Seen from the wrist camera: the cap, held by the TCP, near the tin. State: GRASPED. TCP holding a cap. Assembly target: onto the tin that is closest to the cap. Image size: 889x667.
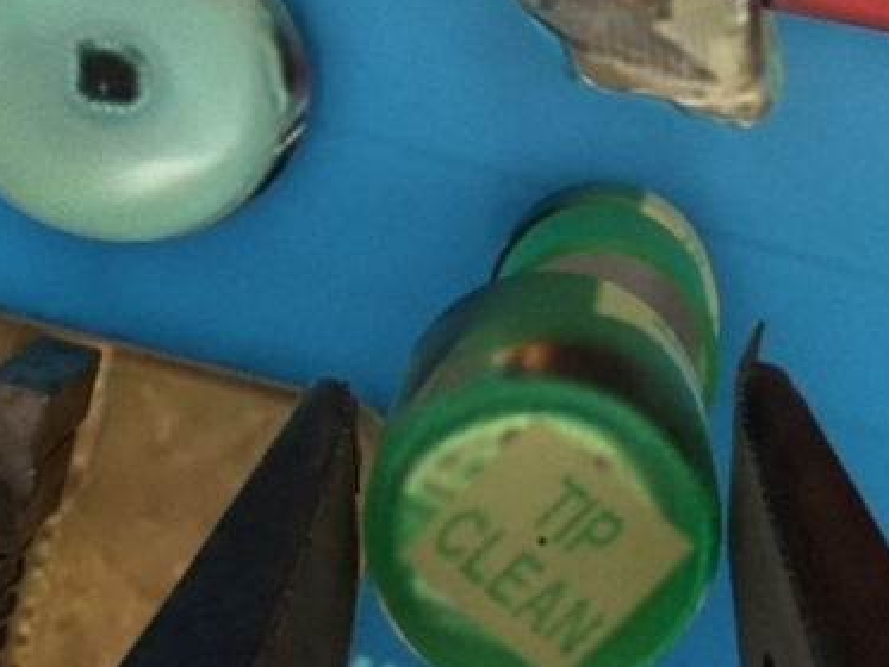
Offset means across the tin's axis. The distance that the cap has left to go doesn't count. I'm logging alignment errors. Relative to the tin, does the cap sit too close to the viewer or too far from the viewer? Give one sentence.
It sits too far from the viewer.
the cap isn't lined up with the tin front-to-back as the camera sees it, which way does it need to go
forward, toward the camera
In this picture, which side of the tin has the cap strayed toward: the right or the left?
It has strayed toward the left.
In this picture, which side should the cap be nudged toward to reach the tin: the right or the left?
It should be nudged toward the right.
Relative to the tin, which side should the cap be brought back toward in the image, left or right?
Right
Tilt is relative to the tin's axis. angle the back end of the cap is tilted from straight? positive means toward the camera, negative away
-4.0°
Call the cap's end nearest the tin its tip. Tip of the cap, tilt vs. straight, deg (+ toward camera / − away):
4.0°
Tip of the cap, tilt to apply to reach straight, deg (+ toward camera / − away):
-4.0°
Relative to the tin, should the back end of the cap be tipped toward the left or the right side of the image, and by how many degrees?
Toward the left side, 3.3 degrees
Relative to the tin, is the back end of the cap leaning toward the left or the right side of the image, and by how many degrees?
Toward the right side, 3.3 degrees
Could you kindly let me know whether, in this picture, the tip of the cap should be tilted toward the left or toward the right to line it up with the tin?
The tip should be tilted toward the right.
